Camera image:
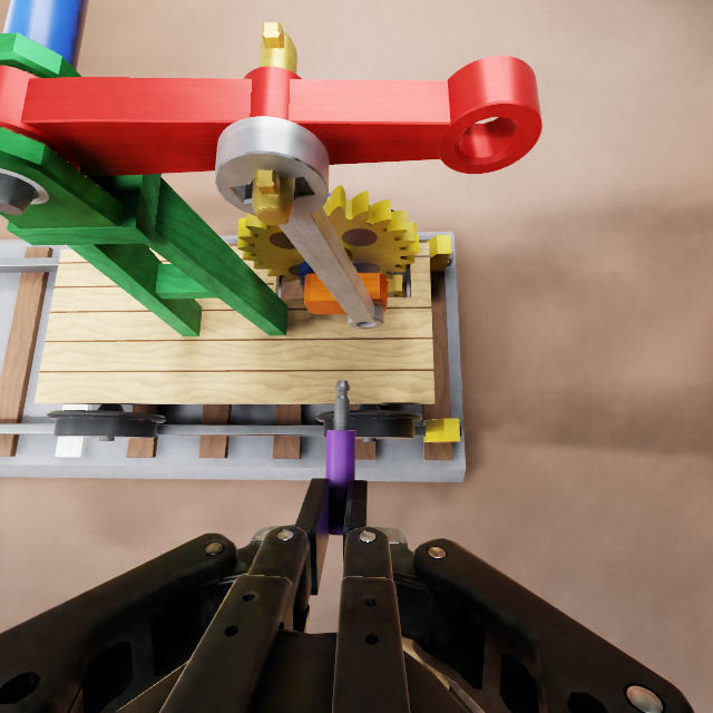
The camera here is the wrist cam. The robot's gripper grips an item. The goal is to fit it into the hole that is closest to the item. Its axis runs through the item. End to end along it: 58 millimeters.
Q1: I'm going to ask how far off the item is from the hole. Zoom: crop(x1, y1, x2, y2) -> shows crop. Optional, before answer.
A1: crop(240, 280, 410, 450)
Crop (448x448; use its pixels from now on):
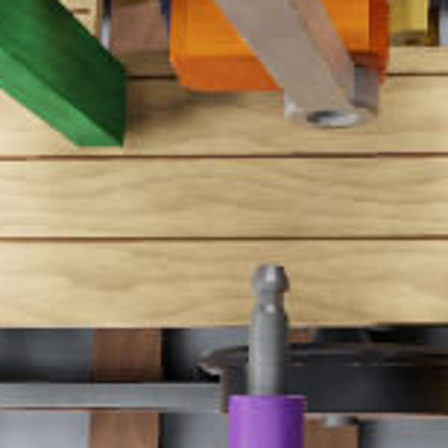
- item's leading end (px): [270, 266]
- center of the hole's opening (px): [331, 117]
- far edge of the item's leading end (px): [270, 268]
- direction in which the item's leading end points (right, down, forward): [0.01, -0.98, 0.19]
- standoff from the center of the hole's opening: 23 mm
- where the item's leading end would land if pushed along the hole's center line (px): [271, 120]
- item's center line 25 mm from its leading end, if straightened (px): [268, 432]
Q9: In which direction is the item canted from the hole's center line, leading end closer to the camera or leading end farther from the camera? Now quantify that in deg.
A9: closer, 1.1 degrees
